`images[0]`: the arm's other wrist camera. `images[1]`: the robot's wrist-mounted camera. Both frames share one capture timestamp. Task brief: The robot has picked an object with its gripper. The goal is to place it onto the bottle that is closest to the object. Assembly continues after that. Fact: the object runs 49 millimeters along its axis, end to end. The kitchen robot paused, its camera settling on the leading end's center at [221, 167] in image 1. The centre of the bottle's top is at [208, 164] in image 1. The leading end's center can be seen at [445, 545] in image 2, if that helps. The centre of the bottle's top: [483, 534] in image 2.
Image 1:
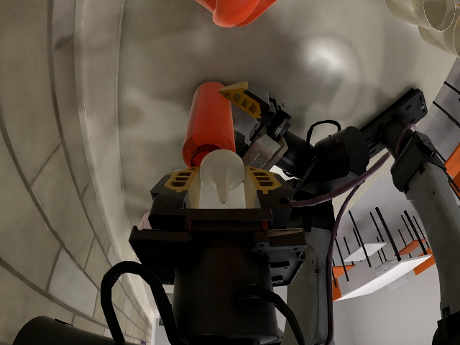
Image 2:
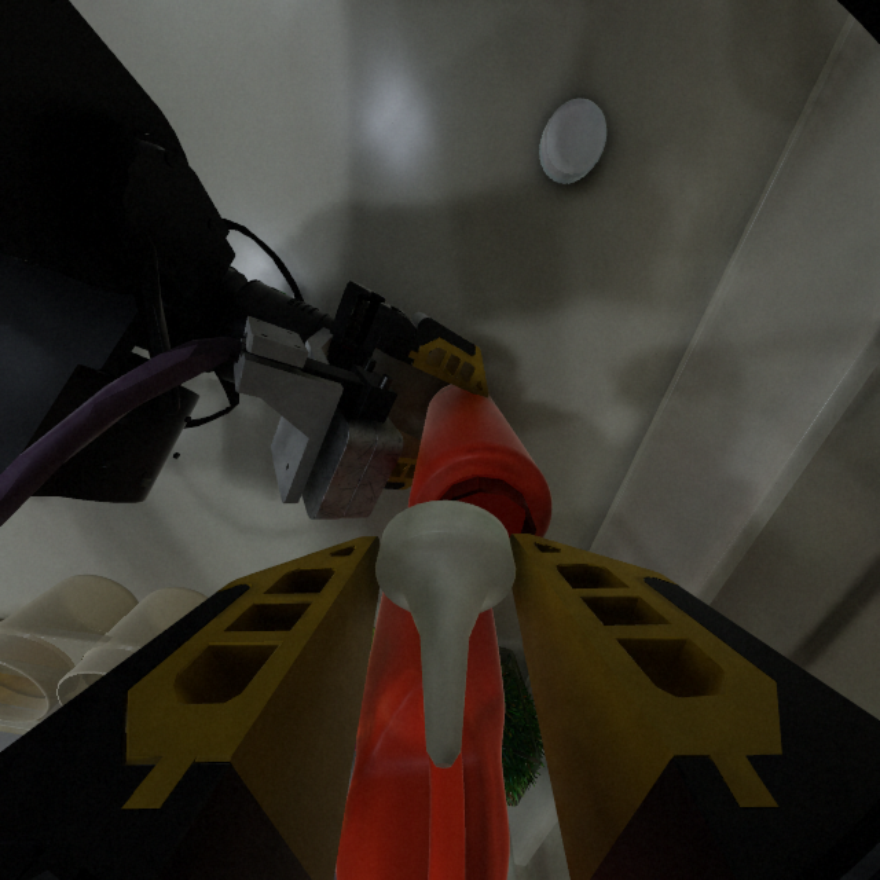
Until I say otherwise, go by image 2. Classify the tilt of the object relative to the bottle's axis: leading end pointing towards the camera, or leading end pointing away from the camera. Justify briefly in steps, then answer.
If it were straight, the object would be seen about 39° from end-on
It's seen about 50° from end-on
Its back end leans 50 - 39 = 11° away from the camera, so its leading end points towards the camera
Answer: towards
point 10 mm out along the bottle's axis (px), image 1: [207, 171]
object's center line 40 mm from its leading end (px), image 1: [223, 195]
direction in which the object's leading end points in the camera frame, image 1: [-0.06, -0.55, 0.84]
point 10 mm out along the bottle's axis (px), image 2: [488, 555]
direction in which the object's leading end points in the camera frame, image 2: [0.02, -0.51, 0.86]
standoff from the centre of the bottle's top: 5.3 mm
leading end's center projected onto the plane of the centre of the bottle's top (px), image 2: [445, 535]
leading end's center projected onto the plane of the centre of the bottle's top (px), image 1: [221, 164]
